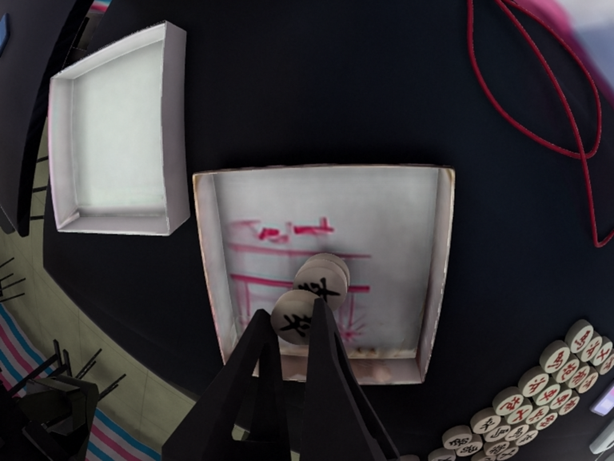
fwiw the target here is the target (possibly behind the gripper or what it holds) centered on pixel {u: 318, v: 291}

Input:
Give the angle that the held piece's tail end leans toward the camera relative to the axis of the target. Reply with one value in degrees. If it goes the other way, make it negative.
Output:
-3

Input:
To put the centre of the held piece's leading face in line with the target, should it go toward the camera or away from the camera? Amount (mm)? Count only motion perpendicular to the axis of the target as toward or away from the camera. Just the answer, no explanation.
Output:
Toward, 12 mm

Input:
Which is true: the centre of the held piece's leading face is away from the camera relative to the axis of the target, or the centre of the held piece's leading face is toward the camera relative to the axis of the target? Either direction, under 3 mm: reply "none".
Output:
Away
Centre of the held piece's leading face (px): [302, 312]
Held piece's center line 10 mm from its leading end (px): [297, 324]
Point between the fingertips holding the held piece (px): [293, 309]
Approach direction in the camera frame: [0.15, -0.25, 0.96]
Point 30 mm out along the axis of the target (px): [309, 327]
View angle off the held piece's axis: 36°
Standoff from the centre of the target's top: 3 mm
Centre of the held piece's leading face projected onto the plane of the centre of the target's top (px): [303, 308]
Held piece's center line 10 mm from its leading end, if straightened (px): [298, 323]
